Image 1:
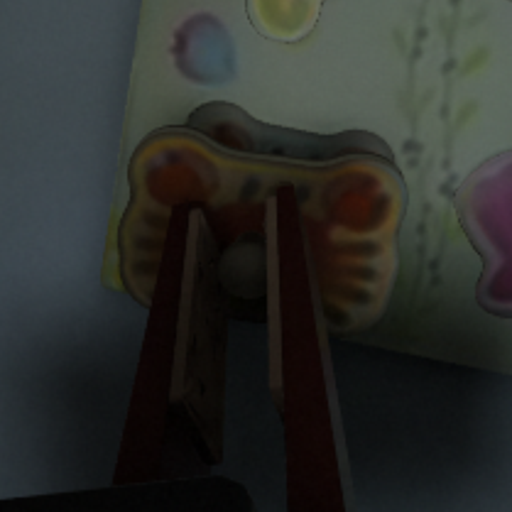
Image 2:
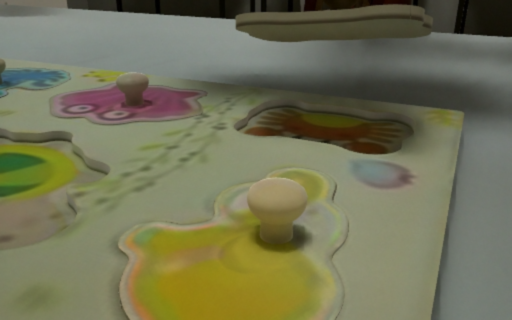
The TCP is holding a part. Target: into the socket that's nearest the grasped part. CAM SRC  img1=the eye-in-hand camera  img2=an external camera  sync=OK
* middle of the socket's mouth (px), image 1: (278, 197)
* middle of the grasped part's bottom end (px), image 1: (261, 231)
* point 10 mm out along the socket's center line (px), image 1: (275, 207)
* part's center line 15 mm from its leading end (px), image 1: (257, 272)
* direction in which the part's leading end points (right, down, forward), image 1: [0.04, -0.39, 0.92]
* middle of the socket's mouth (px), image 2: (324, 122)
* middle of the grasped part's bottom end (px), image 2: (333, 32)
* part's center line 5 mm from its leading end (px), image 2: (334, 16)
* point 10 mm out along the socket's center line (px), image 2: (326, 95)
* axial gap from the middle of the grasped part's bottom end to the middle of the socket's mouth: 31.0 mm
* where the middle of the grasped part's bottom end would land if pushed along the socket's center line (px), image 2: (327, 122)
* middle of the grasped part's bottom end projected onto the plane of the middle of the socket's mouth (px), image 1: (274, 198)
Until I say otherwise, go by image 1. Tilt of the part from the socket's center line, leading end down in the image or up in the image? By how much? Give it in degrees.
up, 16°
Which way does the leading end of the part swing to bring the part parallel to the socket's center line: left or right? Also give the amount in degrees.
right, 3°
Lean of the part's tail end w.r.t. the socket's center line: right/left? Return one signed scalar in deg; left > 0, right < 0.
-3
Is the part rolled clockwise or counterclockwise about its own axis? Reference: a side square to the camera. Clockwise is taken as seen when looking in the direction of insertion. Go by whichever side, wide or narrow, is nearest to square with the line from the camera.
clockwise
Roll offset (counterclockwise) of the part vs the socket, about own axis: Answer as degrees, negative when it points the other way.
3
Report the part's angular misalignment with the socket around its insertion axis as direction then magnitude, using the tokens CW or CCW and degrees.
CCW 3
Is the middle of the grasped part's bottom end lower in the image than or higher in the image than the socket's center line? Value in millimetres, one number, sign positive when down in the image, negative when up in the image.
0.2
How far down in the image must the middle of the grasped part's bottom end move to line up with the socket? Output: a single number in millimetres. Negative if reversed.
-0.2
